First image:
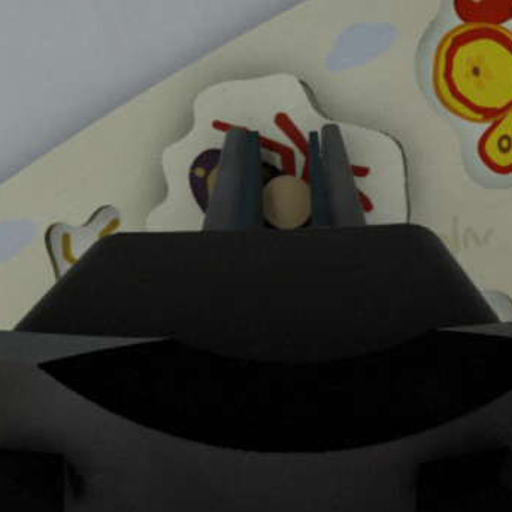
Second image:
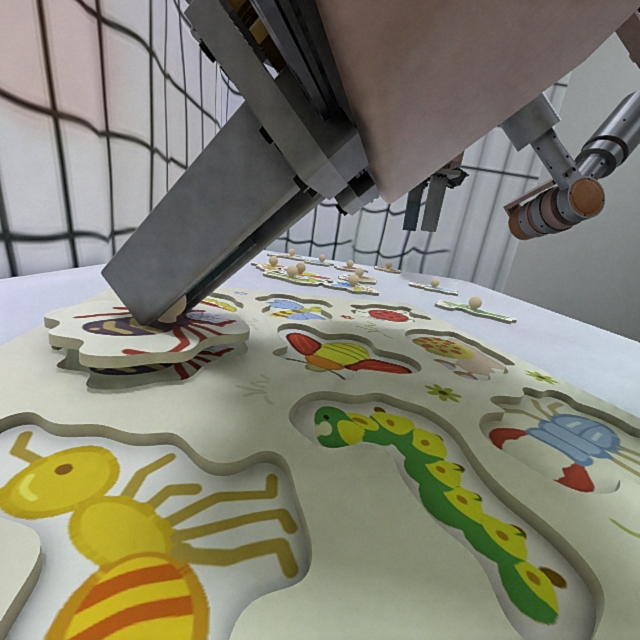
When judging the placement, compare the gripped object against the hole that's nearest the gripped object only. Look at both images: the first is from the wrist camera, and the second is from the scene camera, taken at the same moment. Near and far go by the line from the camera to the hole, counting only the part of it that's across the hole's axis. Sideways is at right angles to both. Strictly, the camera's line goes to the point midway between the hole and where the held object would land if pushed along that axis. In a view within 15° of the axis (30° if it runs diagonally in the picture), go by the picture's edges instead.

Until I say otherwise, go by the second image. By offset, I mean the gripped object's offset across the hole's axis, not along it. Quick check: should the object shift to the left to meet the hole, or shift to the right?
It should shift to the right.
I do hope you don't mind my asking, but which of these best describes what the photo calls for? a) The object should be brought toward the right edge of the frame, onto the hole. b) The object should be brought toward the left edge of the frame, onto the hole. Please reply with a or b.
a
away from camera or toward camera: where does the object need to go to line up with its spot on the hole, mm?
away from camera, 3.7 mm
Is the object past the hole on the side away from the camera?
No
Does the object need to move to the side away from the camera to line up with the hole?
Yes
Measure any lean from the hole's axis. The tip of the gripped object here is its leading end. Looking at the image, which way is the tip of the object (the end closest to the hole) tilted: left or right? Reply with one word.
left
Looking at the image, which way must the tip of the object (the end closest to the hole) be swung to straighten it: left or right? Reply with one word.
right
